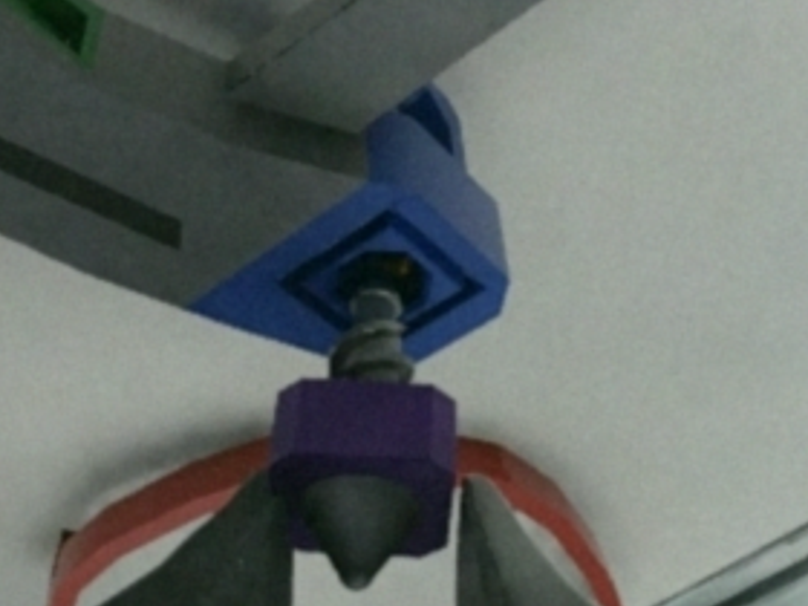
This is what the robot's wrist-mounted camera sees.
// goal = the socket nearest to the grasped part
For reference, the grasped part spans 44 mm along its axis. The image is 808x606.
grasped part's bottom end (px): (376, 292)
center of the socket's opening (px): (381, 286)
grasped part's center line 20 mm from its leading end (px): (368, 411)
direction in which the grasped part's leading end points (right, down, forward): [0.05, -0.74, 0.68]

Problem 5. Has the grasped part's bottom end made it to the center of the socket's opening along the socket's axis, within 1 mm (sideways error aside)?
yes
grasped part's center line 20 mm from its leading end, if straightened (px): (382, 408)
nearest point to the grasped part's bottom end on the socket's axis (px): (381, 289)
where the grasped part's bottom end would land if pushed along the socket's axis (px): (376, 289)

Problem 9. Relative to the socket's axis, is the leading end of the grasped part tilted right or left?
right

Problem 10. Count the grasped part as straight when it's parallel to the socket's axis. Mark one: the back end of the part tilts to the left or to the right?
left

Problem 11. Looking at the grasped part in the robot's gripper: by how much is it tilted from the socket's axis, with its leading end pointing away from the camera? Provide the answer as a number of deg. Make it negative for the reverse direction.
-2

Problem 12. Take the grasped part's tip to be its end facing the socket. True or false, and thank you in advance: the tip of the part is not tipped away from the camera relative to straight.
True
